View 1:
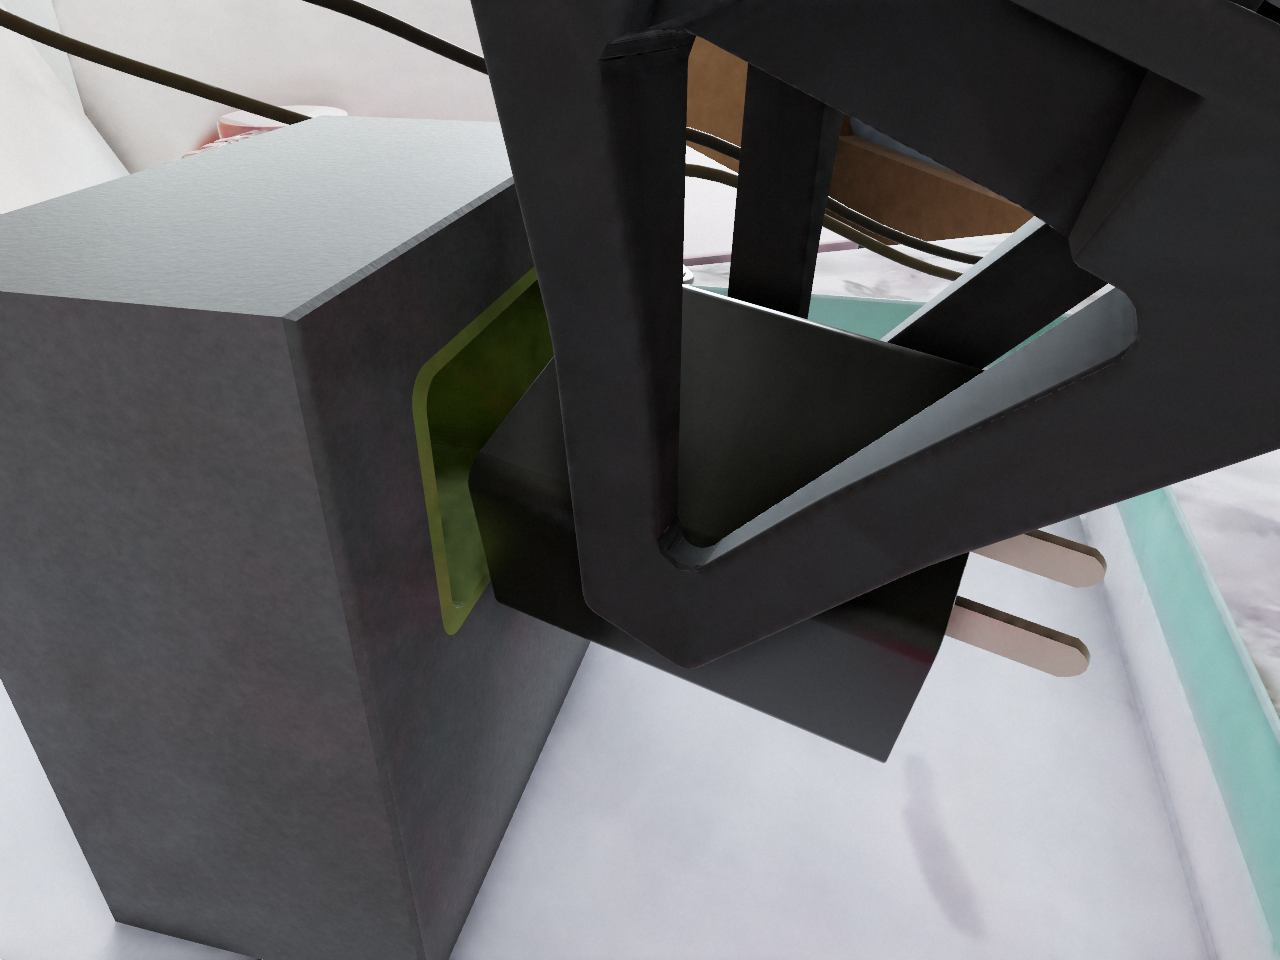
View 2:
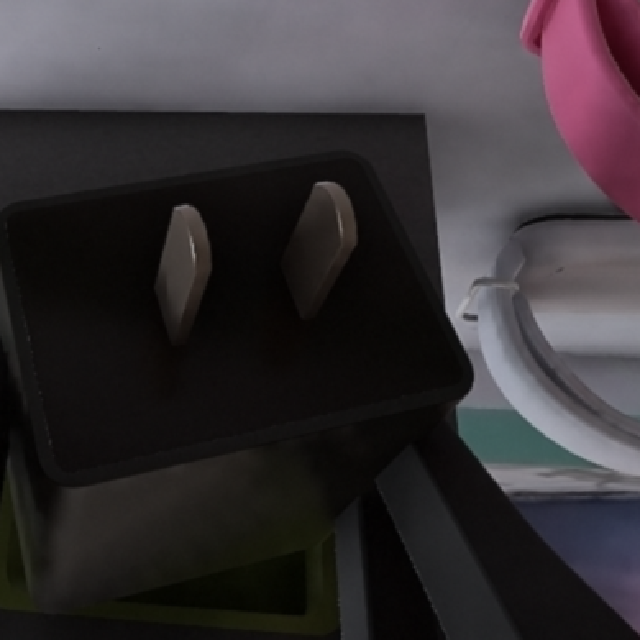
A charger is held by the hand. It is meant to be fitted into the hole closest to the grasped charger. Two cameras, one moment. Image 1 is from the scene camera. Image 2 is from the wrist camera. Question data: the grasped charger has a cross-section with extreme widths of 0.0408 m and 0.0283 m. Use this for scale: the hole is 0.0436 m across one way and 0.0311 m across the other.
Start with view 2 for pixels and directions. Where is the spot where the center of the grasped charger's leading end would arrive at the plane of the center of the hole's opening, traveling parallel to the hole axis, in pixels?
(162, 480)

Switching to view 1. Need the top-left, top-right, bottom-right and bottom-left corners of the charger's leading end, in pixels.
(627, 257), (631, 407), (495, 610), (460, 469)

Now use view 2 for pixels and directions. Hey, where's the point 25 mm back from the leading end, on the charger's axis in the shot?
(186, 401)

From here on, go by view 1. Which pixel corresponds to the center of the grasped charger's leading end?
(561, 432)

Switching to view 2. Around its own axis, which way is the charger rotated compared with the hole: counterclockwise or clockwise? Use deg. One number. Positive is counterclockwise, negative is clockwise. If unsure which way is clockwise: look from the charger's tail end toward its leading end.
19

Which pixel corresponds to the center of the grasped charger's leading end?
(159, 470)

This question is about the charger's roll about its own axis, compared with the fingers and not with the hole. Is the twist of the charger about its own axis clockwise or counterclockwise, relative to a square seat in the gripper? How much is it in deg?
19 degrees counterclockwise

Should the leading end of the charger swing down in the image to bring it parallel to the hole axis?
no

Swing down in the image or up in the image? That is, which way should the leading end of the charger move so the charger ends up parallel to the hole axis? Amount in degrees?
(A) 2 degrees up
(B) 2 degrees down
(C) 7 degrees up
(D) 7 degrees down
C

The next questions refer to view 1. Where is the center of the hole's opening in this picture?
(509, 425)

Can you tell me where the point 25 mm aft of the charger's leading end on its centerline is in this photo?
(739, 494)

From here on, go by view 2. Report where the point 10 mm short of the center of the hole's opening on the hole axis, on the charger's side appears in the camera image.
(161, 469)

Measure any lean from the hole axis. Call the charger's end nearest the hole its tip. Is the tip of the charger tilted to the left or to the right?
The tip is tilted to the left.

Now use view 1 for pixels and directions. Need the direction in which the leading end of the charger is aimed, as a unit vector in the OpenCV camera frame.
[-0.90, -0.32, 0.28]

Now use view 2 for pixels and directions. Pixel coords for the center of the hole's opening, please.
(165, 483)

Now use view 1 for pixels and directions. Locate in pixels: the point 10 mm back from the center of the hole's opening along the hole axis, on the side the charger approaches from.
(581, 434)

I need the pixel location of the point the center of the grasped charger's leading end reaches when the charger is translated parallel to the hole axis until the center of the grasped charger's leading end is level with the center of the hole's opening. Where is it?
(510, 426)

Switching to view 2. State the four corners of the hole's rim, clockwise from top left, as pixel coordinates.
(30, 368), (316, 382), (324, 618), (2, 592)
